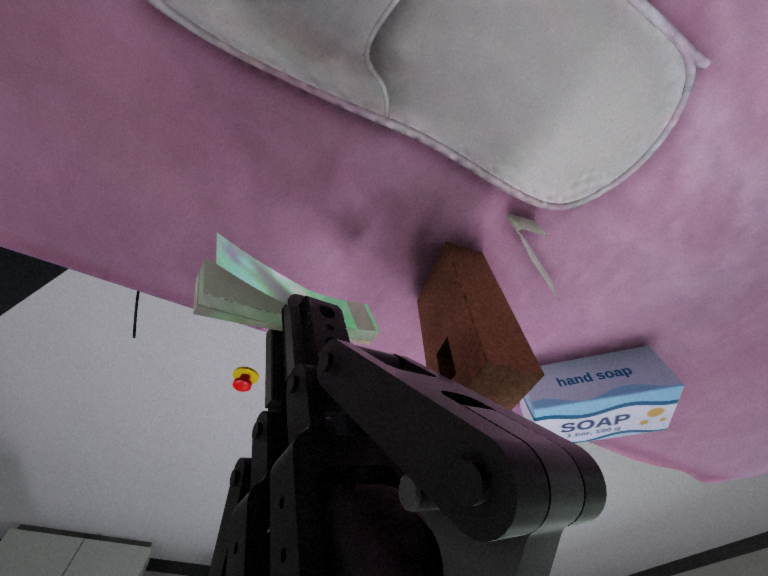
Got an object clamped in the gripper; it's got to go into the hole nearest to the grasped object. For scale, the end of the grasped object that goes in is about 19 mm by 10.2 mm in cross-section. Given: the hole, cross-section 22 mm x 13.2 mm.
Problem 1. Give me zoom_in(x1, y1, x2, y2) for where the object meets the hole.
zoom_in(230, 250, 500, 520)
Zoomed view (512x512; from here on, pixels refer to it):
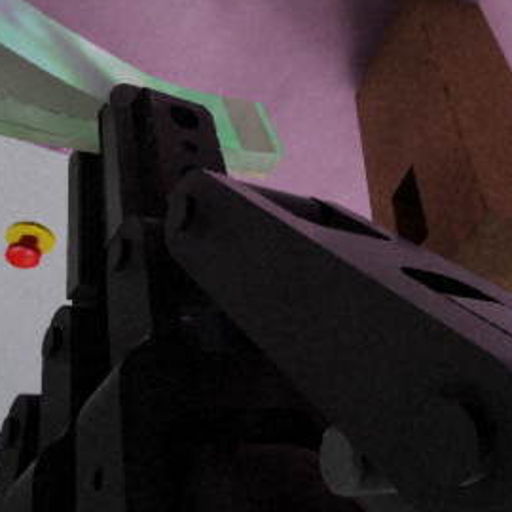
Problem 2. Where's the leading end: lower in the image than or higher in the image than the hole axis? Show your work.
Leading end at (262, 140), hole at (408, 214)
Gap along the axis ≈ 36.0 mm
Pushed straight in, it lands at (389, 170)
Its miss has a component of 38.5 px up in the image
Scale that way ≈ 3.94 px/mm
Offset = 38.5 / 3.94 = 9.8 mm
Answer: higher
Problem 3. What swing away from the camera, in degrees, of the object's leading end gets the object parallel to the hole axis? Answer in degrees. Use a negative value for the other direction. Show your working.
If it were straight, the object would be seen about 80° from end-on
It's seen about 53° from end-on
Its back end leans 80 - 53 = 27° towards the camera, so its leading end points away from the camera
Answer: -27
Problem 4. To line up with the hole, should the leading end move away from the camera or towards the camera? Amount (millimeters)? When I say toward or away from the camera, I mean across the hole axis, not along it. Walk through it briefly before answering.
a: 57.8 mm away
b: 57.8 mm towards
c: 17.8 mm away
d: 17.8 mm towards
Leading end at (262, 140), hole at (408, 214)
Gap along the axis ≈ 36.0 mm
Pushed straight in, it lands at (389, 170)
Its miss has a component of 27.4 px away from the camera
Scale that way ≈ 1.54 px/mm
Offset = 27.4 / 1.54 = 17.8 mm
Answer: d
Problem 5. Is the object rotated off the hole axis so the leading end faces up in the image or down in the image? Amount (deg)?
up, 1 deg
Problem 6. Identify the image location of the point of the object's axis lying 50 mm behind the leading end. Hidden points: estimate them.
(78, 96)
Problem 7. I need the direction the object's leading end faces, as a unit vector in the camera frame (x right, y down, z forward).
[0.75, 0.25, 0.61]
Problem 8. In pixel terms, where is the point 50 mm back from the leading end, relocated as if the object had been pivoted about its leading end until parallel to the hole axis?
(66, 94)
